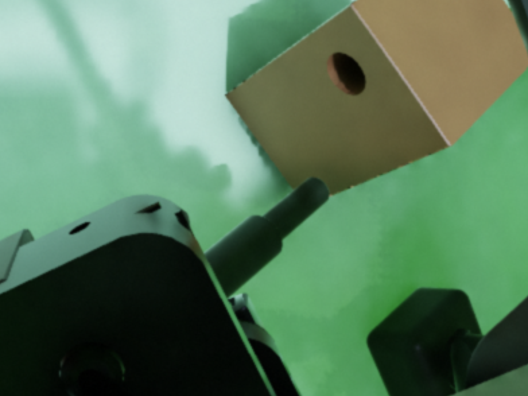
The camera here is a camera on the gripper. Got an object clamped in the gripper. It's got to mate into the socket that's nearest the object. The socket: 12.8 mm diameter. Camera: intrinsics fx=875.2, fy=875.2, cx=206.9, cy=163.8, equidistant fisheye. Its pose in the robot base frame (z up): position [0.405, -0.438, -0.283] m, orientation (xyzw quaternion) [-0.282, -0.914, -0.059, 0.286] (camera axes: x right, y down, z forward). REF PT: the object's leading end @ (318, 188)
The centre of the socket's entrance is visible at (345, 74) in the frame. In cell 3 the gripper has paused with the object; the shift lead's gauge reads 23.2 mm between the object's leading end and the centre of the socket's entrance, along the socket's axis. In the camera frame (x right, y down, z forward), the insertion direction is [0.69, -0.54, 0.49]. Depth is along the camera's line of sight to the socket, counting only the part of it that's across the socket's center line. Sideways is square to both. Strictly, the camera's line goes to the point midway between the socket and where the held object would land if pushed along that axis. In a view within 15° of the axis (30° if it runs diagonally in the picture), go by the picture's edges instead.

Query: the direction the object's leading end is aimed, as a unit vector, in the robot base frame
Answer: [-0.99, 0.08, -0.09]

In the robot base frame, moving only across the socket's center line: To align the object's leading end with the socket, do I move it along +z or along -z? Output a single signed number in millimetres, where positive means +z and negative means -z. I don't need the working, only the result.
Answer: 3.1

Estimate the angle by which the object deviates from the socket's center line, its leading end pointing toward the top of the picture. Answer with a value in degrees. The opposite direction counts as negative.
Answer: -1

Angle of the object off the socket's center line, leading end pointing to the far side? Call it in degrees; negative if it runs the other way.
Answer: 6

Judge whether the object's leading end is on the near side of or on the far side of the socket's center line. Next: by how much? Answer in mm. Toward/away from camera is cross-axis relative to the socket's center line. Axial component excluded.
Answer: far side, 10.6 mm

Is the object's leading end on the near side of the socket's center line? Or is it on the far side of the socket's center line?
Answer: far side

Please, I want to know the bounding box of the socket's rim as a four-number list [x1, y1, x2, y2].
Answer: [326, 52, 365, 95]

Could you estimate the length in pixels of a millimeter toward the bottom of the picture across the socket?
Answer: 3.8

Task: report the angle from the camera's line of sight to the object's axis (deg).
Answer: 49 degrees

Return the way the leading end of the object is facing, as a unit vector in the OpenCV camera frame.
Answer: [0.66, -0.48, 0.58]

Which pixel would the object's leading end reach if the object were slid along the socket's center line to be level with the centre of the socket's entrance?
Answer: (370, 141)

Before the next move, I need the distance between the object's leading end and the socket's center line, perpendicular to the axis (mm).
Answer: 21.1 mm
